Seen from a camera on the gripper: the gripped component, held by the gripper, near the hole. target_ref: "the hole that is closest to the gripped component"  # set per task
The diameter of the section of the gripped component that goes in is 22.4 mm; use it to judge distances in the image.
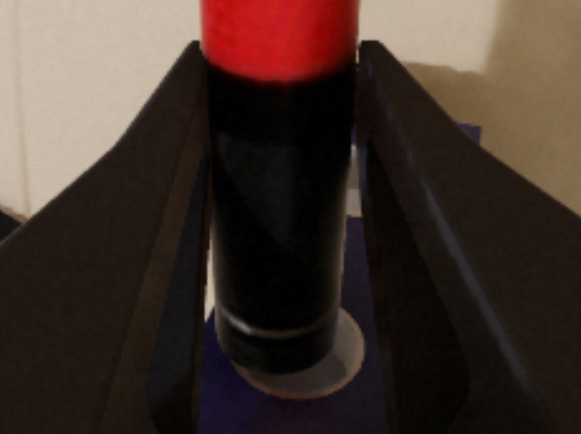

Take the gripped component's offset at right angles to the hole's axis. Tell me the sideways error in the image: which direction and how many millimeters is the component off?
Left, 3.9 mm
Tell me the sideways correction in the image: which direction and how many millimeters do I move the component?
Right, 3.9 mm
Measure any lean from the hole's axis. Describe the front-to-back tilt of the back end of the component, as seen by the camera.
Leaning away from the camera
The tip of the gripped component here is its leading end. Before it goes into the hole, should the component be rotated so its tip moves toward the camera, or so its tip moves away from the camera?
It should be rotated so its tip moves away from the camera.
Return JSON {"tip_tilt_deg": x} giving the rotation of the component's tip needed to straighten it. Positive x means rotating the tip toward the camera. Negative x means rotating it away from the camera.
{"tip_tilt_deg": -4}
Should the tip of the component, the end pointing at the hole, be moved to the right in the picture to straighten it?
No
